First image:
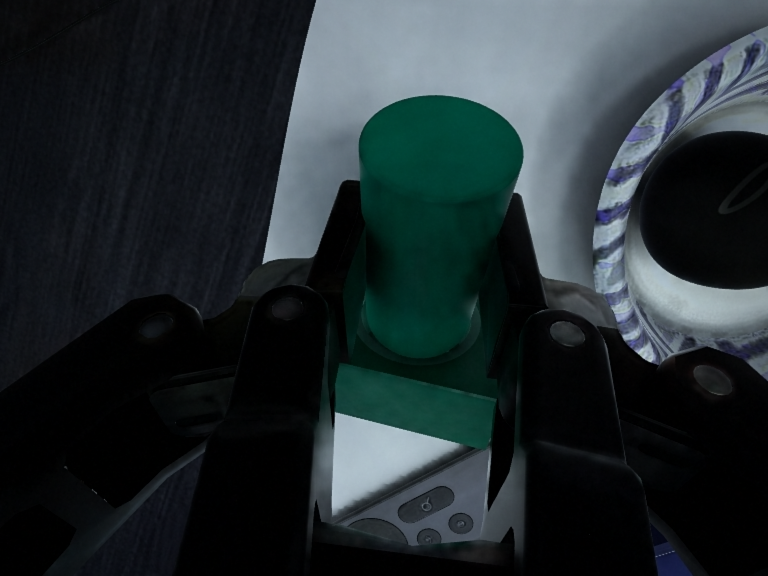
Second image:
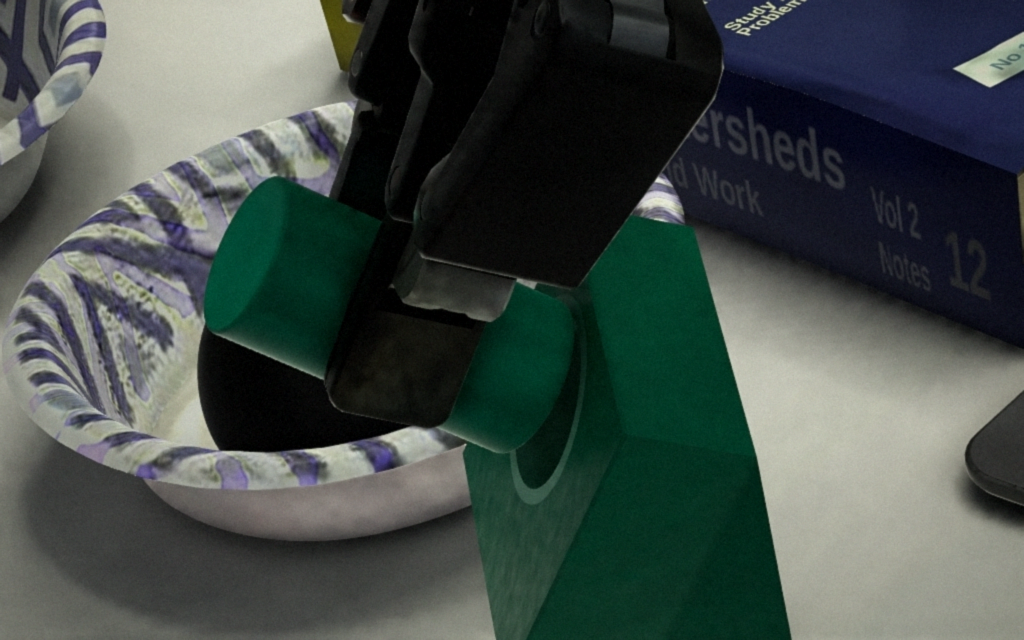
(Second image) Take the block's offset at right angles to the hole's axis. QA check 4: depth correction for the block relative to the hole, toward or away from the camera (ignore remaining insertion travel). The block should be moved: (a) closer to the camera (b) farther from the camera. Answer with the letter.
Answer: b
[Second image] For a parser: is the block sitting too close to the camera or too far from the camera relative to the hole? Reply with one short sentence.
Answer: It is too close to the camera.
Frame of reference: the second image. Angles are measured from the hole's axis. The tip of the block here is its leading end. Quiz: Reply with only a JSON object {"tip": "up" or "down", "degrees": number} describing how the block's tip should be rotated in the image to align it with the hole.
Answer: {"tip": "up", "degrees": 12}
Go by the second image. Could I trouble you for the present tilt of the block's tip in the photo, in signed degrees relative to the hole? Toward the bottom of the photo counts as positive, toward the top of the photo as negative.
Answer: +12°
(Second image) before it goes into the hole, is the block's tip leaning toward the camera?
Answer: no
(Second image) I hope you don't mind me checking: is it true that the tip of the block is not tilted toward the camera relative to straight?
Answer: Yes
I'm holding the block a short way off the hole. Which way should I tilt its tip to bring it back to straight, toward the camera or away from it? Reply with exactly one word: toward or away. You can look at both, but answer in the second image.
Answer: toward
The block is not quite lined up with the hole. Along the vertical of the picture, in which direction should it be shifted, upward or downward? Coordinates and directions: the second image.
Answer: Downward
